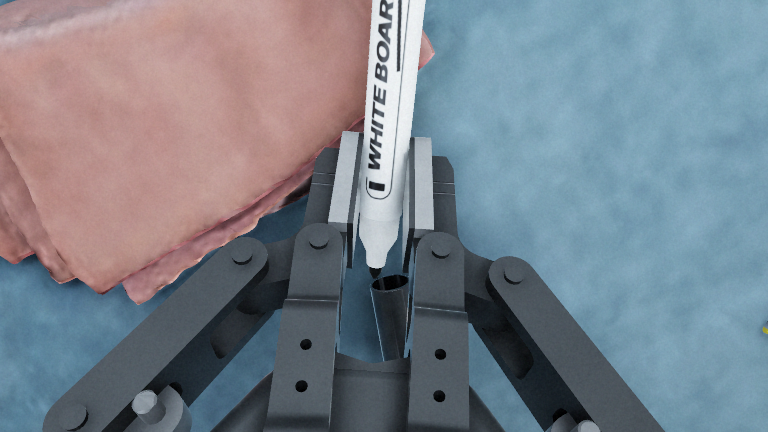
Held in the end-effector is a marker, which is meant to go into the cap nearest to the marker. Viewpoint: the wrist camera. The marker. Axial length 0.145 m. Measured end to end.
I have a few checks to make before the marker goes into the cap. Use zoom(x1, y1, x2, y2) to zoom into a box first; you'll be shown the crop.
zoom(270, 170, 420, 320)
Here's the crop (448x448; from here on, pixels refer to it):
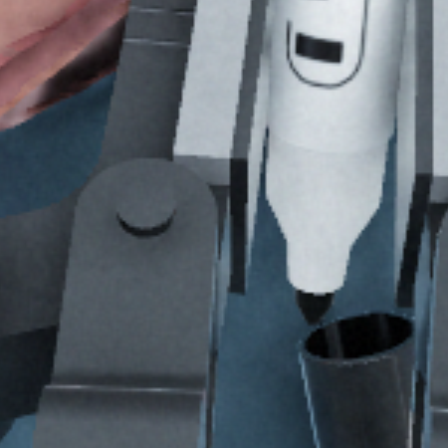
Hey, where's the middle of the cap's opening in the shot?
[359, 336]
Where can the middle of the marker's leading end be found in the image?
[312, 321]
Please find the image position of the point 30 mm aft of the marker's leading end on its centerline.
[332, 91]
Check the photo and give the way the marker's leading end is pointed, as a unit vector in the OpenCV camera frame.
[-0.08, 0.88, 0.47]
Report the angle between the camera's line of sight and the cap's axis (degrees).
68°
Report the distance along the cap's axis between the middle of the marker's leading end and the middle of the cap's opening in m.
0.004 m
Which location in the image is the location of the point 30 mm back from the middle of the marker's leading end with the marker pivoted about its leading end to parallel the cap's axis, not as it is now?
[266, 73]
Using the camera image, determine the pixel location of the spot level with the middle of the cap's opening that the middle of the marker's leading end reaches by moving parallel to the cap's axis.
[317, 349]
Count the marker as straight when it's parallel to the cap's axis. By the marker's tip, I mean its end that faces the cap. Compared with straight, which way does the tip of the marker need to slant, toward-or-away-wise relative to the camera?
Toward the camera
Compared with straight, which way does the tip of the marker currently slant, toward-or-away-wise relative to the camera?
Away from the camera
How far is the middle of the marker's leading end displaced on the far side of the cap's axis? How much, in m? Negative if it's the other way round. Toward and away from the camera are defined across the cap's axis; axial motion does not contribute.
-0.002
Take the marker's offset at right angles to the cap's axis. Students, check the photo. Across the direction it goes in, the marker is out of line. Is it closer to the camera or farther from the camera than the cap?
Closer
